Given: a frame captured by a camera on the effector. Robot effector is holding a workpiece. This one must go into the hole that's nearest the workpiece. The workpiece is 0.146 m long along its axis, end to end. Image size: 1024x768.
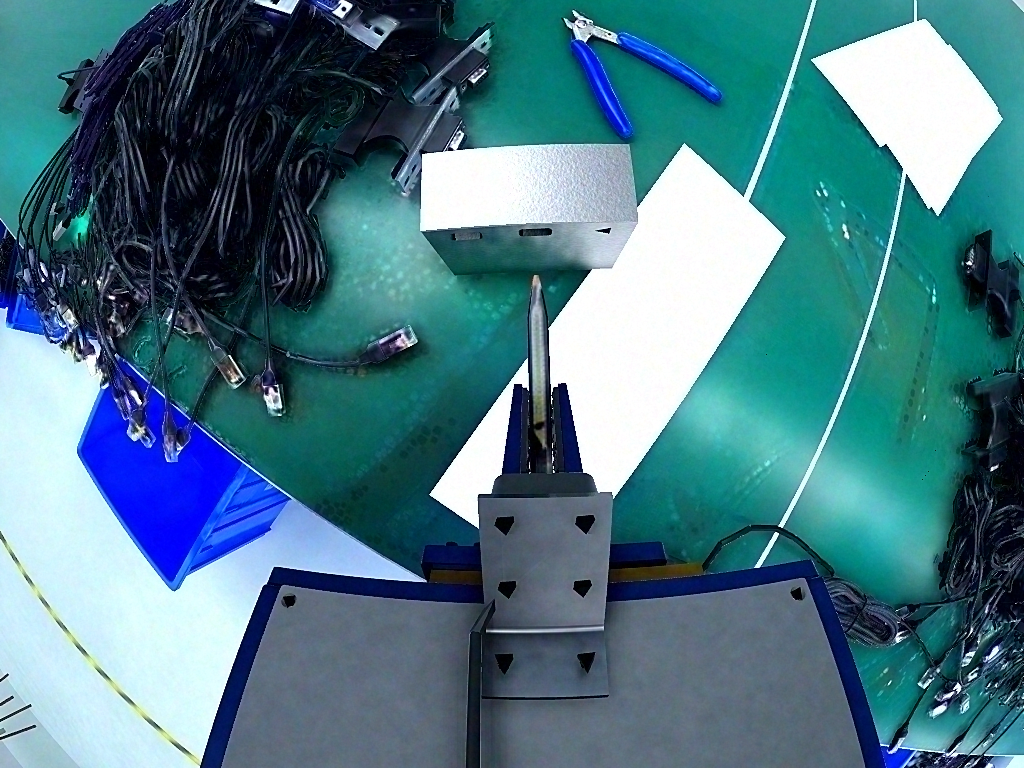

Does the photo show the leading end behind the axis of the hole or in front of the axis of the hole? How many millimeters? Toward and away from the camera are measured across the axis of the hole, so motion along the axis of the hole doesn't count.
2 mm behind

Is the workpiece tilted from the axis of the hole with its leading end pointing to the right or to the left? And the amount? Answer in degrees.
0 degrees

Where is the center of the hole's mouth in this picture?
(535, 232)

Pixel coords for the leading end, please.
(536, 275)

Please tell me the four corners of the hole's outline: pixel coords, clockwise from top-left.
(518, 229), (552, 228), (551, 235), (519, 236)

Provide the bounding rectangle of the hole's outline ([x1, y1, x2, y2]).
[518, 228, 552, 236]

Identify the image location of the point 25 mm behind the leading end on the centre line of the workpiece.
(538, 328)

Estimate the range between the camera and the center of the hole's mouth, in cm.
22.0 cm

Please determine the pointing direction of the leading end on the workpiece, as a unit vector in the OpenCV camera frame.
[-0.03, -1.00, 0.02]

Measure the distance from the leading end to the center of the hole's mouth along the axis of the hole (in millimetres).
21

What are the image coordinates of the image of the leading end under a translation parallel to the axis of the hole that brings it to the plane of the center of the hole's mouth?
(534, 233)
